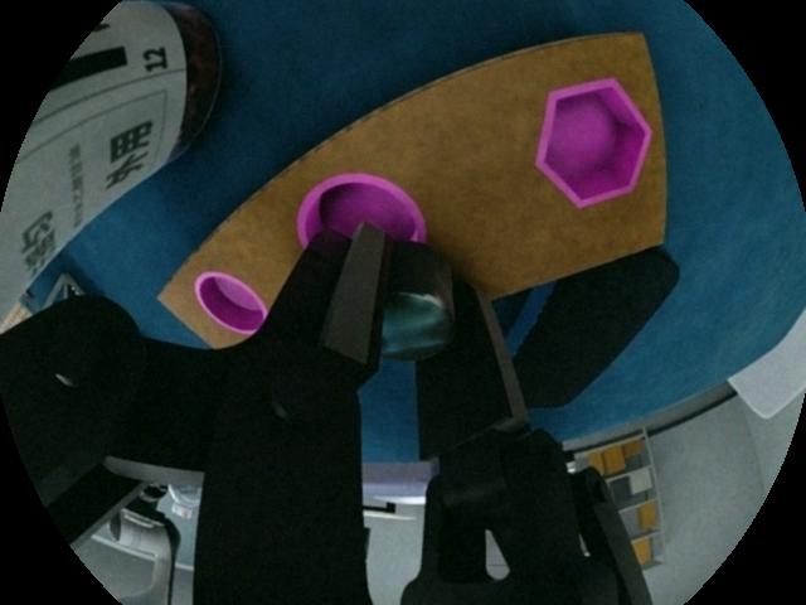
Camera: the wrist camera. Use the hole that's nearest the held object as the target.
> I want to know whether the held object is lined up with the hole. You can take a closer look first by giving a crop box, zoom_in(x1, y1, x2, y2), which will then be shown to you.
zoom_in(250, 110, 550, 410)
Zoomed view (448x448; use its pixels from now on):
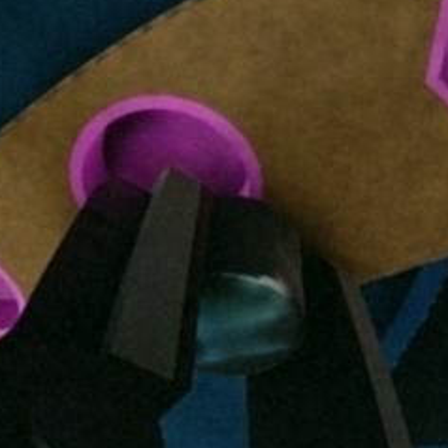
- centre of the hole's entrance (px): (162, 188)
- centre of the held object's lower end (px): (232, 250)
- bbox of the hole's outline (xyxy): [81, 108, 249, 253]
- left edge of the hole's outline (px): (81, 173)
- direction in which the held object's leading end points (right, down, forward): [0.07, -0.70, 0.71]
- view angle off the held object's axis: 40°
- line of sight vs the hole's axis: 34°
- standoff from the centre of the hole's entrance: 2.4 mm
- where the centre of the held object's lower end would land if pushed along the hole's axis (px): (233, 241)
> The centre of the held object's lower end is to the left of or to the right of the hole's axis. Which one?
right
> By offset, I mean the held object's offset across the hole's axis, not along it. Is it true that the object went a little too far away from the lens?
Yes
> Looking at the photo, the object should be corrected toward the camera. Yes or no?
Yes
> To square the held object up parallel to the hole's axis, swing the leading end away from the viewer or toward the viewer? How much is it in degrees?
toward, 1°
